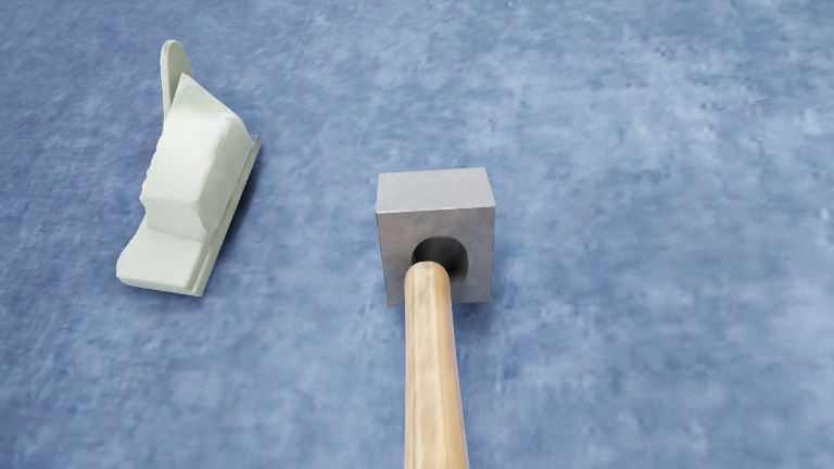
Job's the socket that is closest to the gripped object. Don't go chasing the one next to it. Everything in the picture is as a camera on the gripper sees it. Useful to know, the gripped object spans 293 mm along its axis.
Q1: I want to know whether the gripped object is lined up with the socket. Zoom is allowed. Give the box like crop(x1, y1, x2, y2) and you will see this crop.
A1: crop(220, 169, 520, 469)
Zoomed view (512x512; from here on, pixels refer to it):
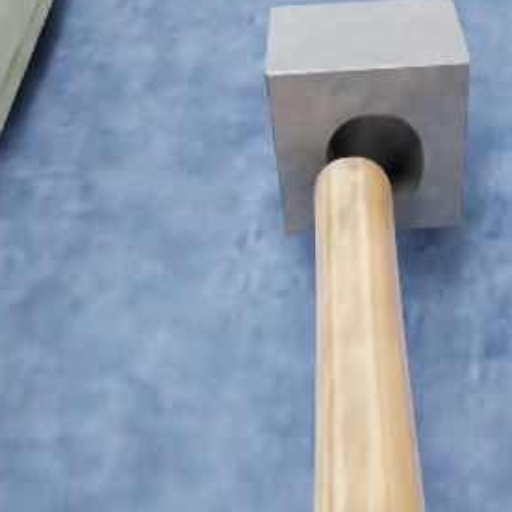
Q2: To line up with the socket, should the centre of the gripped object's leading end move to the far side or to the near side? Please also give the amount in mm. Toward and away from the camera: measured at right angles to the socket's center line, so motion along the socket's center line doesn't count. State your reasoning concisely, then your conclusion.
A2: Leading end at [353, 193], socket at [375, 163]
Gap along the axis ≈ 2.9 mm
Pushed straight in, it lands at [352, 186]
Its miss has a component of 20.6 px to the far side
Scale that way ≈ 2.88 px/mm
Offset = 20.6 / 2.88 = 7.2 mm
Answer: near side, 7.2 mm
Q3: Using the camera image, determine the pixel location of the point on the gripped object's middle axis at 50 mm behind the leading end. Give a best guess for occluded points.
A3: [361, 347]
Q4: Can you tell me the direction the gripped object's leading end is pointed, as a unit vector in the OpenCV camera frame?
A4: [-0.02, -0.57, 0.82]
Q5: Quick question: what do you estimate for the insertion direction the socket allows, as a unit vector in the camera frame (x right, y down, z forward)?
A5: [-0.02, -0.58, 0.81]
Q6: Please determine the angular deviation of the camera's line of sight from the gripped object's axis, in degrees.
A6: 41°
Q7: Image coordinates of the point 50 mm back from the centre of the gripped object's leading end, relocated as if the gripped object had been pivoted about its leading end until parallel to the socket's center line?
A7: [362, 348]
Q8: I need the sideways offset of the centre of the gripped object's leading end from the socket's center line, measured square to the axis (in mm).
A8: 9.6 mm
